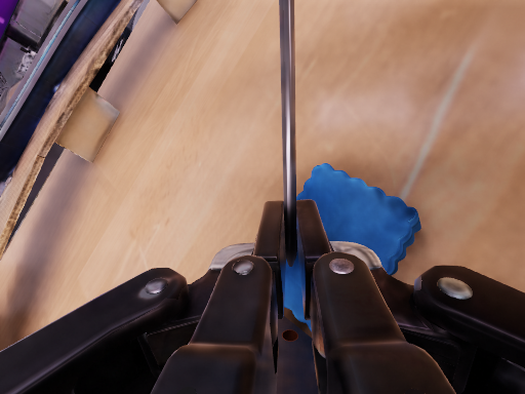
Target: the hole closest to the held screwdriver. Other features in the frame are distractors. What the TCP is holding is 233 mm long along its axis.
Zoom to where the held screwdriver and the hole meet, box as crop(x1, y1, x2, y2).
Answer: crop(170, 164, 400, 394)
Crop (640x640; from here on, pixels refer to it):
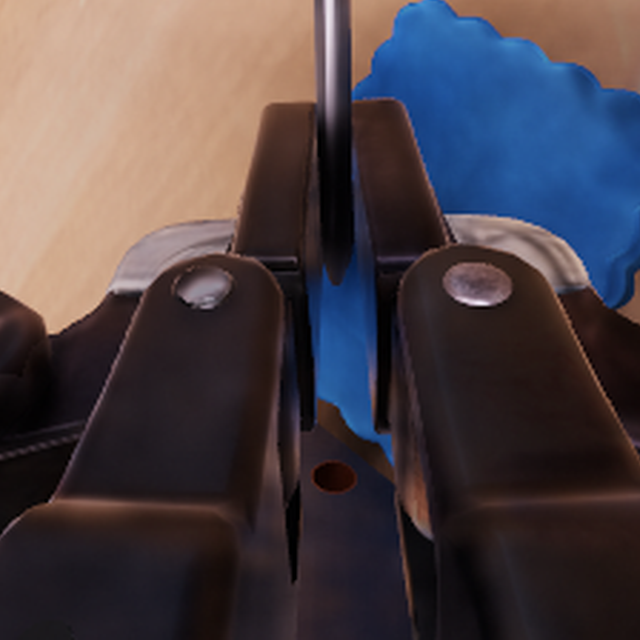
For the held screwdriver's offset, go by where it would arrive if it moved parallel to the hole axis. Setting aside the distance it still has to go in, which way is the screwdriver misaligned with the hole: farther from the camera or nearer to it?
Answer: Nearer
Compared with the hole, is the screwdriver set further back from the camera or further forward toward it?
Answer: Further forward
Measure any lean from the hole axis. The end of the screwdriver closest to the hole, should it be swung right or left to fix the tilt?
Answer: It should be swung left.
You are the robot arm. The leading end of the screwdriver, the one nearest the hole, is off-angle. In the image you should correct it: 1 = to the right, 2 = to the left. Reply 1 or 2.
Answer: 2
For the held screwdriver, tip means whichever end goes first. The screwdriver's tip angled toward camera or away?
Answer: away
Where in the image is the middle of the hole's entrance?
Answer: (333, 476)
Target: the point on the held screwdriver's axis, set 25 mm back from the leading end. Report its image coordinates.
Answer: (330, 107)
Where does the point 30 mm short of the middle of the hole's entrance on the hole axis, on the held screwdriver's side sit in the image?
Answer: (337, 287)
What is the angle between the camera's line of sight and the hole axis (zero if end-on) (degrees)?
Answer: 51°
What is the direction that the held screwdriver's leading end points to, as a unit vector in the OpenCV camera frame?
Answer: [0.06, 0.96, 0.26]
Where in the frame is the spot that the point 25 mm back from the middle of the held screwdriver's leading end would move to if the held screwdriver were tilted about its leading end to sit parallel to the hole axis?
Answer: (340, 103)
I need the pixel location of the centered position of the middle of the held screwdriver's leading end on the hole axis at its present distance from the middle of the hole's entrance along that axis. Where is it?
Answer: (338, 276)
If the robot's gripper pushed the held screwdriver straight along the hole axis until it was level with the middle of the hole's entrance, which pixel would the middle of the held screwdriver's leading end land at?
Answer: (332, 486)
